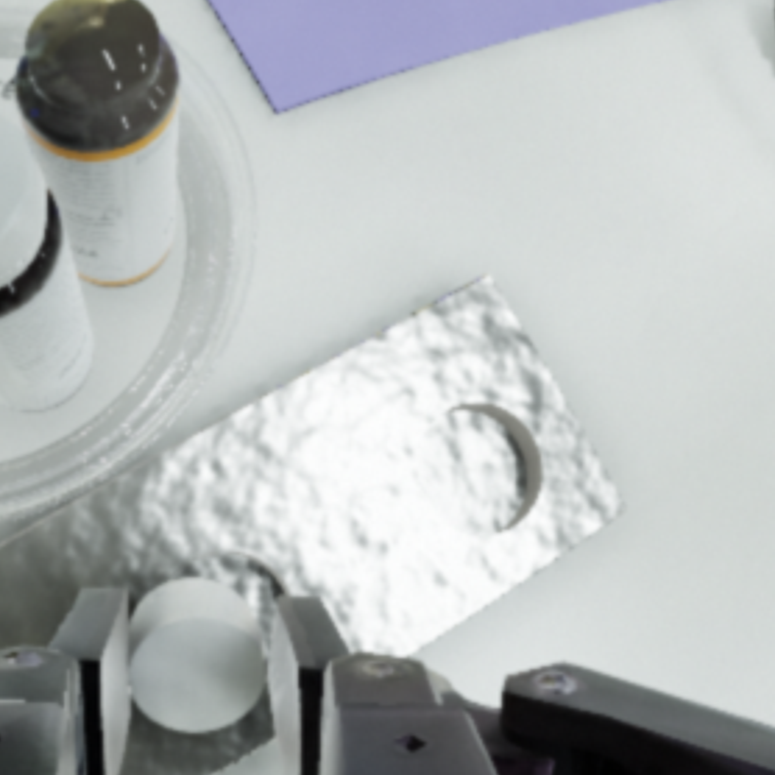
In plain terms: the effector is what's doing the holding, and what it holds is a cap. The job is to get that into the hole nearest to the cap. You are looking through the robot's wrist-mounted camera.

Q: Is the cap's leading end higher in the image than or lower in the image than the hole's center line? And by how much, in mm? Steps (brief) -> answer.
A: Leading end at (191,633), hole at (225,622)
Gap along the axis ≈ 13.2 mm
Pushed straight in, it lands at (189,630)
Its miss has a component of 8.2 px toward the bottom of the picture
Scale that way ≈ 5.58 px/mm
Offset = 8.2 / 5.58 = 1.5 mm
Answer: Lower, 1.5 mm
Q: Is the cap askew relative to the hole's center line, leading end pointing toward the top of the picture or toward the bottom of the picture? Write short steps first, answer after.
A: Leading end at (191,633)
10 mm back along its center line: (195,665)
If it were straight, that would be at (193,635)
The difference has a component of 30.7 px toward the bottom of the picture
At about 6.48 px/mm, that's 30.7 / 6.48 = 4.7 mm
Its tail end leans asin(4.7 / 10) = 28° that way, so its leading end points toward the top of the picture
Answer: Up
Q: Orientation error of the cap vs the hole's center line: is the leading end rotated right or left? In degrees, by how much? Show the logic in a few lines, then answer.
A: Leading end at (191,633)
10 mm back along its center line: (195,665)
If it were straight, that would be at (193,635)
The difference has a component of 3.0 px right
At about 6.51 px/mm, that's 3.0 / 6.51 = 0.5 mm
Its tail end leans asin(0.5 / 10) = 3° that way, so its leading end points left
Answer: Left, 3 degrees
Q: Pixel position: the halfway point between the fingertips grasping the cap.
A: (196,652)
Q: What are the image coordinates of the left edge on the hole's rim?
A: (153,622)
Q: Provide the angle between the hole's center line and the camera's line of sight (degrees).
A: 4 degrees
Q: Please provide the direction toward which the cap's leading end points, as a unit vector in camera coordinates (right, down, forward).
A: [-0.14, -0.36, 0.92]
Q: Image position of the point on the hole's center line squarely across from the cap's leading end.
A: (230,624)
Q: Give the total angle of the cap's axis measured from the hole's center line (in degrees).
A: 28 degrees
